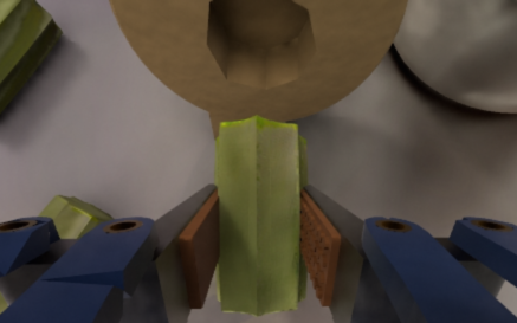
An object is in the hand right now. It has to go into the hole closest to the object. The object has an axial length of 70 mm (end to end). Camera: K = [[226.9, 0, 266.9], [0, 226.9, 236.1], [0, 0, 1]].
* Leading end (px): (259, 136)
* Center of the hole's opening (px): (259, 49)
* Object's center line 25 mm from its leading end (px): (259, 196)
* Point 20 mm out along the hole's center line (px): (258, 98)
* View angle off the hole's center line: 45.5 deg
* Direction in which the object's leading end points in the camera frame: [0.00, -1.00, -0.02]
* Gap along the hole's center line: 28.8 mm
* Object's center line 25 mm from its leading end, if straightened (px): (258, 194)
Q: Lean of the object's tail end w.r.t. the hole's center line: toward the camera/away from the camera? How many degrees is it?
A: Away, 6.2 deg
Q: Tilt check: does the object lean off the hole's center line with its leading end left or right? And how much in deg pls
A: Left, 1.2 deg
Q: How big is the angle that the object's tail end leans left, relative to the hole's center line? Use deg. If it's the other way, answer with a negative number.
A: -1.2
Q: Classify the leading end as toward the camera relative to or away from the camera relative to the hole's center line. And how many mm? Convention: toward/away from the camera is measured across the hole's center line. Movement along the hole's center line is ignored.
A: Away, 11.7 mm
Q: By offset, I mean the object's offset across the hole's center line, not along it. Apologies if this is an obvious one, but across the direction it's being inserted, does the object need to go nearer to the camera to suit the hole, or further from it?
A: nearer
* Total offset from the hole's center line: 11.7 mm
